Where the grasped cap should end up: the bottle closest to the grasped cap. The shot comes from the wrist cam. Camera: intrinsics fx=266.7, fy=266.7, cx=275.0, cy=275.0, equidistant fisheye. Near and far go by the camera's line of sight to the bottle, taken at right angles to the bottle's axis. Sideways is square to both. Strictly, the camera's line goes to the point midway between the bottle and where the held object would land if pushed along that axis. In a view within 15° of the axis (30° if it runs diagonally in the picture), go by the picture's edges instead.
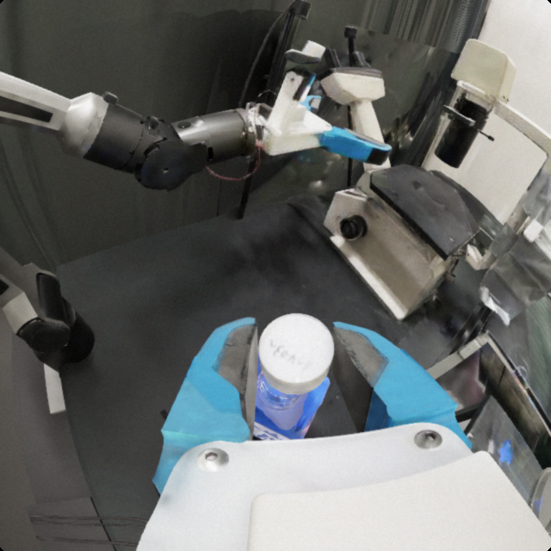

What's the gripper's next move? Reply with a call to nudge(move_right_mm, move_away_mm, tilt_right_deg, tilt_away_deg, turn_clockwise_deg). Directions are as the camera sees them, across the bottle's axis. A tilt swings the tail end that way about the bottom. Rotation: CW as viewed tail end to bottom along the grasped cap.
nudge(0.0, -0.1, 8, 7, 0)

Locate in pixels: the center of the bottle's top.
[285, 376]

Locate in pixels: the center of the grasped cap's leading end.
[295, 360]

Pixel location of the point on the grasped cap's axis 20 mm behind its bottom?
[296, 349]

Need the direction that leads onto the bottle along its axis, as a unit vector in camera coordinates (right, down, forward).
[-0.14, 0.61, 0.78]

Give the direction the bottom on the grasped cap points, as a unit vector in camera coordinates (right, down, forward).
[0.05, 0.59, 0.81]

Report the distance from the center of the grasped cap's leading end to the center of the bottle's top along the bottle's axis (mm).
33 mm

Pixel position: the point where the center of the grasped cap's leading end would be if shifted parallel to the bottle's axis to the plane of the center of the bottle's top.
[285, 376]

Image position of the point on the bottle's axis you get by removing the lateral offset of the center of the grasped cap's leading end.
[295, 360]

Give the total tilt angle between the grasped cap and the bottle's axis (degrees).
11 deg
